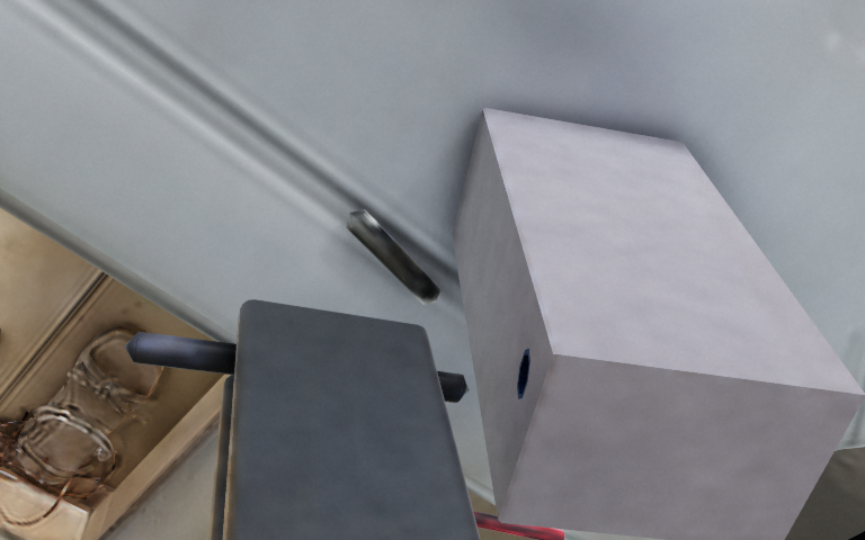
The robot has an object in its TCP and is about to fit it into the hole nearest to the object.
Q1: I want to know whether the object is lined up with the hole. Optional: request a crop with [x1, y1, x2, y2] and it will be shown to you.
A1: [400, 320, 550, 470]
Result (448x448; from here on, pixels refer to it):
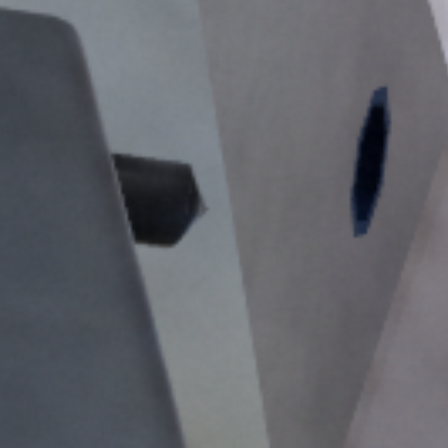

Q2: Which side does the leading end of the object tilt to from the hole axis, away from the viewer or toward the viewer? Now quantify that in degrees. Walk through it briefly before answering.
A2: Leading end at [207, 209]
10 mm back along its center line: [12, 184]
If it were straight, that would be at [7, 184]
The difference has a component of 3.5 px toward the viewer
At about 2.91 px/mm, that's 3.5 / 2.91 = 1.2 mm
Its rear end leans asin(1.2 / 10) = 7° that way, so its leading end points away from the viewer
=> 7 degrees away

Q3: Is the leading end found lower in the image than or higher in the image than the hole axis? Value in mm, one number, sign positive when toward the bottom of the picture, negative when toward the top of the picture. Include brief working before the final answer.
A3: Leading end at [207, 209], hole at [370, 161]
Gap along the axis ≈ 5.9 mm
Pushed straight in, it lands at [323, 223]
Its miss has a component of 67.0 px toward the bottom of the picture
Scale that way ≈ 20.75 px/mm
Offset = 67.0 / 20.75 = 3.2 mm
=> 3.2

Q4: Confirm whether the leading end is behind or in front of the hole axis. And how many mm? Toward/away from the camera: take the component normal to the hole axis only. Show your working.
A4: Leading end at [207, 209], hole at [370, 161]
Gap along the axis ≈ 5.9 mm
Pushed straight in, it lands at [323, 223]
Its miss has a component of 39.6 px away from the viewer
Scale that way ≈ 5.38 px/mm
Offset = 39.6 / 5.38 = 7.4 mm
=> 7.4 mm behind

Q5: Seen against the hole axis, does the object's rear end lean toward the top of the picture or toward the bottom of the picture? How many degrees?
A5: 0 degrees

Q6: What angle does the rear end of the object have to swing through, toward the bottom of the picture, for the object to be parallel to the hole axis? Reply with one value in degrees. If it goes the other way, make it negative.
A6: 0
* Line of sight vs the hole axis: 75 degrees
